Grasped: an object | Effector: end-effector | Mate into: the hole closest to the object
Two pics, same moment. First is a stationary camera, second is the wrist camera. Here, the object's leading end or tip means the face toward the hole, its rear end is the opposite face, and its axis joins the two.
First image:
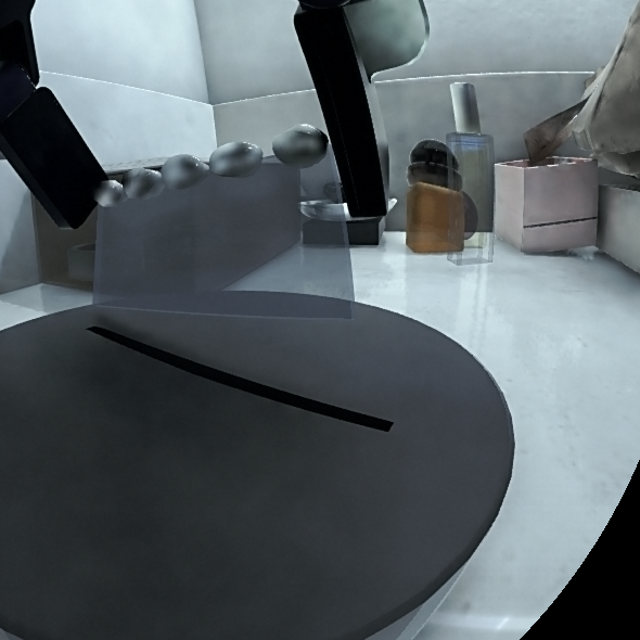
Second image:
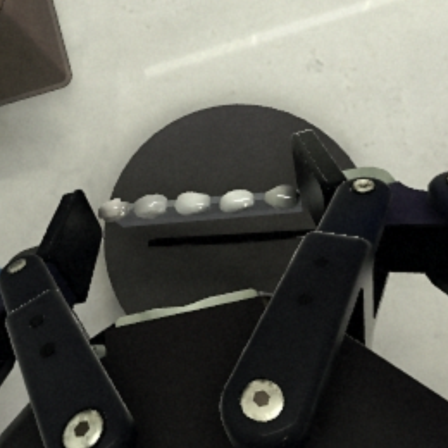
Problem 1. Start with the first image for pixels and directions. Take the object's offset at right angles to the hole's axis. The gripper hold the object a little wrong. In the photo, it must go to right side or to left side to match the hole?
Right side
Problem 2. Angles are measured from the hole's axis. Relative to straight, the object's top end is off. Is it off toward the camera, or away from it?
away
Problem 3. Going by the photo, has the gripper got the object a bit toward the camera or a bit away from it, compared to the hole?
A bit away from the camera, 14.6 mm.
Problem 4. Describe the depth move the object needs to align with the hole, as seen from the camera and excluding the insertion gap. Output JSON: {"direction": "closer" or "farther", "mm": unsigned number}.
{"direction": "closer", "mm": 14.6}
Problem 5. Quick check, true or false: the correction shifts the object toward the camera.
True
